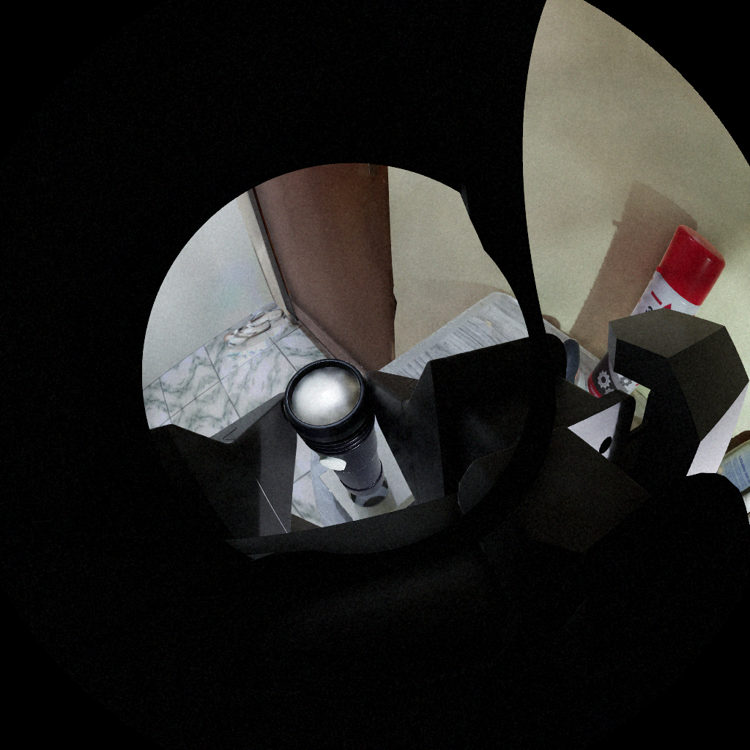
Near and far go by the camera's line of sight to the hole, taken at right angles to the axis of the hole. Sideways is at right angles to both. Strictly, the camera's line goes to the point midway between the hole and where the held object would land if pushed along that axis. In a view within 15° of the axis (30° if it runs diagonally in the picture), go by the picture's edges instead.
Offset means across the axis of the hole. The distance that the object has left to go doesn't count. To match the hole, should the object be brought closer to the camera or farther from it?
Closer

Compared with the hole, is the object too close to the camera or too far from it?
Too far
